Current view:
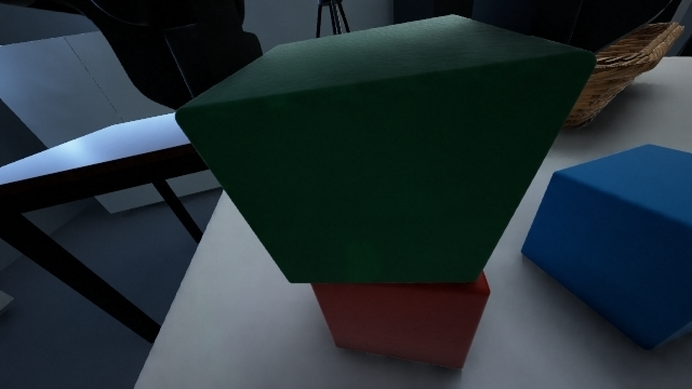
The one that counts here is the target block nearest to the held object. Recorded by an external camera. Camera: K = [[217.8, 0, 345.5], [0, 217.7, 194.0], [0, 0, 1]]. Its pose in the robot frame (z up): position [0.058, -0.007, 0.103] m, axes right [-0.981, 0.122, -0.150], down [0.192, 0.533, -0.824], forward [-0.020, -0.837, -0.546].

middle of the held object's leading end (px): [374, 216]
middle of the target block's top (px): [392, 222]
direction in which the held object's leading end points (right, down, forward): [0.15, 0.73, 0.67]
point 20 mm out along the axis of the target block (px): [390, 173]
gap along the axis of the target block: 4.6 mm
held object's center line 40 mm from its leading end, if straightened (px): [361, 91]
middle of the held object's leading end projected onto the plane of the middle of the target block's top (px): [375, 225]

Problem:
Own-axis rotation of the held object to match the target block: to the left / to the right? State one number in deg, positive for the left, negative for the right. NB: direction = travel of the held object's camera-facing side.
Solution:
7

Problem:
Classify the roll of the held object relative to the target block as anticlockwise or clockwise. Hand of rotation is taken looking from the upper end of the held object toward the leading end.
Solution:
anticlockwise

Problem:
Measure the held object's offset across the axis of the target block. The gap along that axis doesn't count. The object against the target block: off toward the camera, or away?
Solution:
toward the camera

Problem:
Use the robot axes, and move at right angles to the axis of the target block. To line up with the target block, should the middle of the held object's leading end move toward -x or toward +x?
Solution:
-x

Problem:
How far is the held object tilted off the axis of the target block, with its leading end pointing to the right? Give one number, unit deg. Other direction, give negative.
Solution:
-1

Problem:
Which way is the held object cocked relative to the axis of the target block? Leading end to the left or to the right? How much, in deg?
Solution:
left, 1°

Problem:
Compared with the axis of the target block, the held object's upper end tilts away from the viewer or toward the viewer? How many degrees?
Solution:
toward, 9°

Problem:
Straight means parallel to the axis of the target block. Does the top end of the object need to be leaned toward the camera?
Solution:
No

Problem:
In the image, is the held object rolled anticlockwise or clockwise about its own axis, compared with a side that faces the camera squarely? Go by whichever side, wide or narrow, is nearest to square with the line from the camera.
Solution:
clockwise

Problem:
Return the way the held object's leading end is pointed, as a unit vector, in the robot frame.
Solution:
[-0.02, -0.16, -0.99]

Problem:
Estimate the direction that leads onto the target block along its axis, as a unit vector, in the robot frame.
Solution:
[0.00, 0.00, -1.00]
